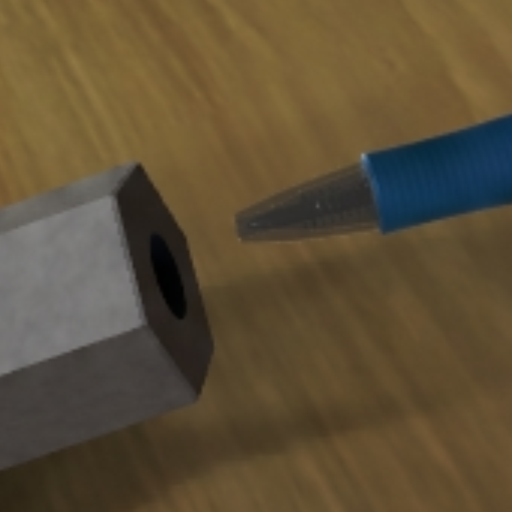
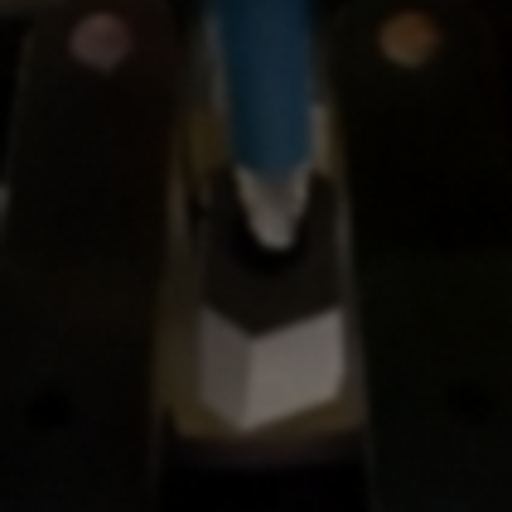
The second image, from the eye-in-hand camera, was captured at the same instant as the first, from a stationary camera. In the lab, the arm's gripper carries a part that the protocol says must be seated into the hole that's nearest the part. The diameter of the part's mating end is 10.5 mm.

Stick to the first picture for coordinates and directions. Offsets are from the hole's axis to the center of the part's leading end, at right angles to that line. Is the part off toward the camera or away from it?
toward
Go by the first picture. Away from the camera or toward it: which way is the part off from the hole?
toward
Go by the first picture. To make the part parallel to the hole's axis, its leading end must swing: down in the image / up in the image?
down
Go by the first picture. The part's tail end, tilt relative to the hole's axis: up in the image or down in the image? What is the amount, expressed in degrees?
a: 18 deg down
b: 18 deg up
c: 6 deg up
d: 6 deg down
d
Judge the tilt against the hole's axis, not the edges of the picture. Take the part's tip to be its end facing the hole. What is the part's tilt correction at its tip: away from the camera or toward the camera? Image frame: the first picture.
The tip needs 14° away from the camera.
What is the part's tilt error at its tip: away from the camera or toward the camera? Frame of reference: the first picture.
The tip is off by 14° toward the camera.
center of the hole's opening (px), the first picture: (168, 276)
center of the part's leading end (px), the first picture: (236, 228)
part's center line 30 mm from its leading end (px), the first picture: (471, 170)
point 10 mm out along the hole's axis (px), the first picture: (243, 249)
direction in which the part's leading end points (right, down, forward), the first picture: [-0.96, 0.22, -0.19]
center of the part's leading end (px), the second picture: (275, 237)
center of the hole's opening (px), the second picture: (268, 239)
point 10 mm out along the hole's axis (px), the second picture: (272, 207)
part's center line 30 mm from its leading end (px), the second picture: (270, 71)
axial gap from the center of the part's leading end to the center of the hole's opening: 0.0108 m
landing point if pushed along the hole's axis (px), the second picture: (271, 271)
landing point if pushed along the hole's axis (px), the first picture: (152, 258)
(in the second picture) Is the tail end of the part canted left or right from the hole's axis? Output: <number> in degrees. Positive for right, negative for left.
-6
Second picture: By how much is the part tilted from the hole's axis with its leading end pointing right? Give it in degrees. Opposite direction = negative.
6
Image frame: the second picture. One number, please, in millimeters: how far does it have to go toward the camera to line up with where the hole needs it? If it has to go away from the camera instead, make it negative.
-4.9 mm
